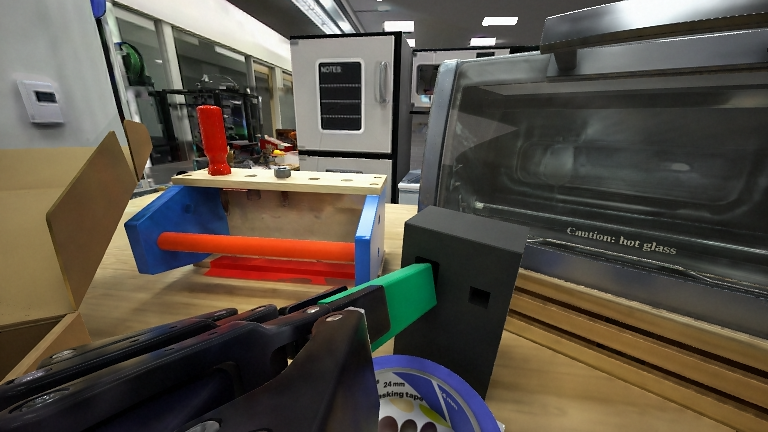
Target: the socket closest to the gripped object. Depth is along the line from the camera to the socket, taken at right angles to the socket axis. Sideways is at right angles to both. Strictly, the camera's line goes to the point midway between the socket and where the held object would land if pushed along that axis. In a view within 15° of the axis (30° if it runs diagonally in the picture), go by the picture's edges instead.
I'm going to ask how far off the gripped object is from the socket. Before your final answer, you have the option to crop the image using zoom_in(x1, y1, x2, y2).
zoom_in(340, 240, 470, 370)
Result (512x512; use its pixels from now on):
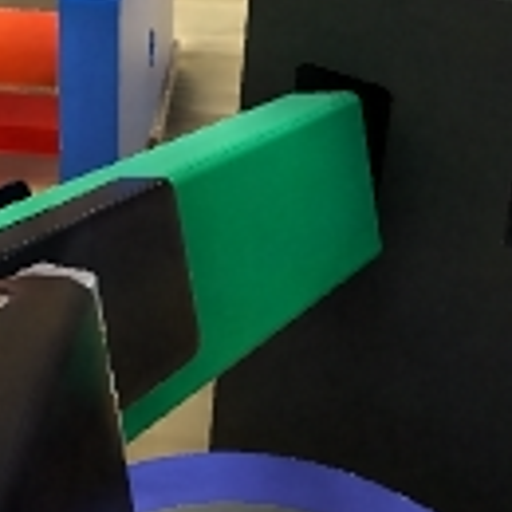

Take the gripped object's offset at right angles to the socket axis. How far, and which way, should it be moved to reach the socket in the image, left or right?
2 mm left

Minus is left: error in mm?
2 mm

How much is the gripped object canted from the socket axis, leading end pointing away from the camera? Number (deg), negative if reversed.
+9

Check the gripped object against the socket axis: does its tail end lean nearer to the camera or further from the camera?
nearer

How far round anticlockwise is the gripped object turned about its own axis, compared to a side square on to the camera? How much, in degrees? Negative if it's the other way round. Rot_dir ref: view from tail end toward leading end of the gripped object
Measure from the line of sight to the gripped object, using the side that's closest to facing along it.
-25

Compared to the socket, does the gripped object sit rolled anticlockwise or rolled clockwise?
anticlockwise

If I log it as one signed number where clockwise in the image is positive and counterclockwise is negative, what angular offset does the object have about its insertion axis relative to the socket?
-21°

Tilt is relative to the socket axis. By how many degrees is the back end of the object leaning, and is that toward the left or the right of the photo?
10°, toward the left.

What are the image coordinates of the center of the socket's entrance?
(334, 151)

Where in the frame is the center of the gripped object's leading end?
(332, 173)

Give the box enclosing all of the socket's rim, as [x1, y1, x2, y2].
[281, 59, 393, 242]

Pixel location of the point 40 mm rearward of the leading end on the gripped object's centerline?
(211, 241)

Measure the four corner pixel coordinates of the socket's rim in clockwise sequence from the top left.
(297, 59), (393, 90), (371, 242), (281, 207)

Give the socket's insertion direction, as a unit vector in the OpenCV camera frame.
[0.51, -0.28, 0.81]

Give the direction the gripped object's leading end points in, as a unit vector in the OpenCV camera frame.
[0.56, -0.05, 0.83]

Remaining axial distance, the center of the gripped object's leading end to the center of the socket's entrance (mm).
4 mm

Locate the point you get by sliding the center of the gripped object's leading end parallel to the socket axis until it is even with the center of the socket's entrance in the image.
(340, 163)

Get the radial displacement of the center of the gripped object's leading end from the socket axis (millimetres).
2 mm

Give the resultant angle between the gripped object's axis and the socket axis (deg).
14 degrees
